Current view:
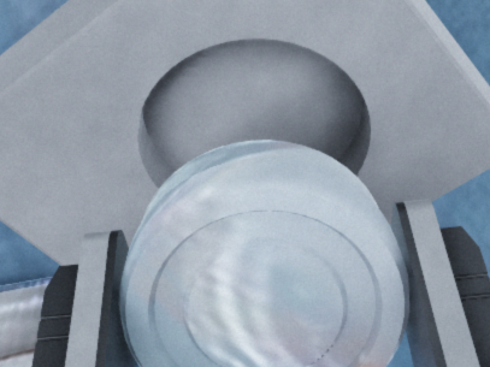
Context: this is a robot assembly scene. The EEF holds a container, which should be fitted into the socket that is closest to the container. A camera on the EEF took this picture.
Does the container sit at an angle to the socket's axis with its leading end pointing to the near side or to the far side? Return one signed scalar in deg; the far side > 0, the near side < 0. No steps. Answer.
14
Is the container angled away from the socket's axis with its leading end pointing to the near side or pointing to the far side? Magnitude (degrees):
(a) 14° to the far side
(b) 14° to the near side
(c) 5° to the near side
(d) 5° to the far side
a
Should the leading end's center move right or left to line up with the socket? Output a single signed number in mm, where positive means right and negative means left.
-0.3
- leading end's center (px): (262, 250)
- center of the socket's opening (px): (254, 140)
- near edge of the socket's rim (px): (249, 38)
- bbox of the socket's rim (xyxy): [137, 38, 370, 226]
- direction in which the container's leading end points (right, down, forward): [-0.03, -0.33, 0.94]
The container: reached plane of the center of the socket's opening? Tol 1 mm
no
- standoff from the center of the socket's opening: 37.2 mm
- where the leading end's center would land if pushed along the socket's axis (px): (256, 141)
